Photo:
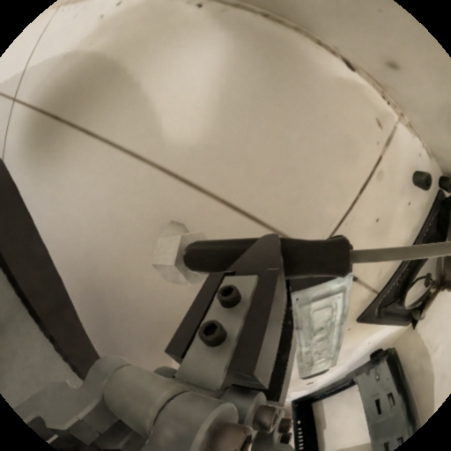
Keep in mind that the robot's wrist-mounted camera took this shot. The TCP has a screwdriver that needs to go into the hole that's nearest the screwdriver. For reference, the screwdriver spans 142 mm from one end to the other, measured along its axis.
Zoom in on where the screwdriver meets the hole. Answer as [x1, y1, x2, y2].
[120, 170, 330, 380]
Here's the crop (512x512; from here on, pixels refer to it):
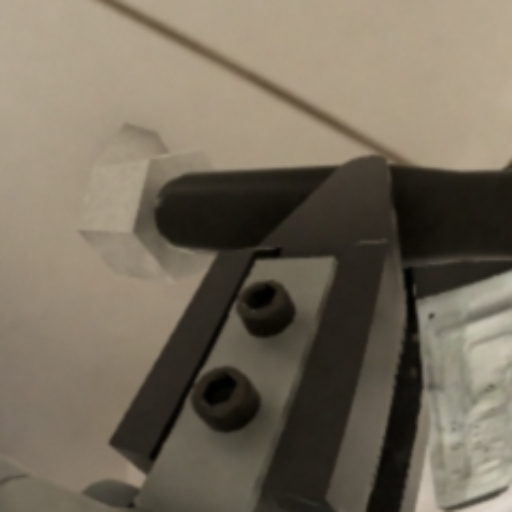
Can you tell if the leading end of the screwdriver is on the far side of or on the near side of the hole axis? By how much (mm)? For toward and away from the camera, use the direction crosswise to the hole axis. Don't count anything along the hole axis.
Near side, 9 mm
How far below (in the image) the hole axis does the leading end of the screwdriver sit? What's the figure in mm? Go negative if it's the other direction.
-1
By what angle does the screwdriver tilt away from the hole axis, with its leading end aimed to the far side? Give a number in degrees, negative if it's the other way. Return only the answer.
-5.9
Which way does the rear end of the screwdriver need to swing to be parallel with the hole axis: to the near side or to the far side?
Near side
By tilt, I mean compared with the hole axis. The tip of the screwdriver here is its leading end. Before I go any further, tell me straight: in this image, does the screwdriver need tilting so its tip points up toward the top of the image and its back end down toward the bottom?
No
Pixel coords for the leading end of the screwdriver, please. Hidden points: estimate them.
(175, 212)
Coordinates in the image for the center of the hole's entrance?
(188, 214)
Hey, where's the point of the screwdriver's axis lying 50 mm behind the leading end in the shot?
(384, 216)
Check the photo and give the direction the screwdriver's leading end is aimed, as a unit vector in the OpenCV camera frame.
[-0.82, 0.07, 0.57]
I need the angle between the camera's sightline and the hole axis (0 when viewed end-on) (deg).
41.0°
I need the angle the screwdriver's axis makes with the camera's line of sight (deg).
45.5°
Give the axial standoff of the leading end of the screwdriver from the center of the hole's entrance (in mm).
6 mm
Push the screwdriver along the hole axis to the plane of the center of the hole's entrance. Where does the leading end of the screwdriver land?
(160, 212)
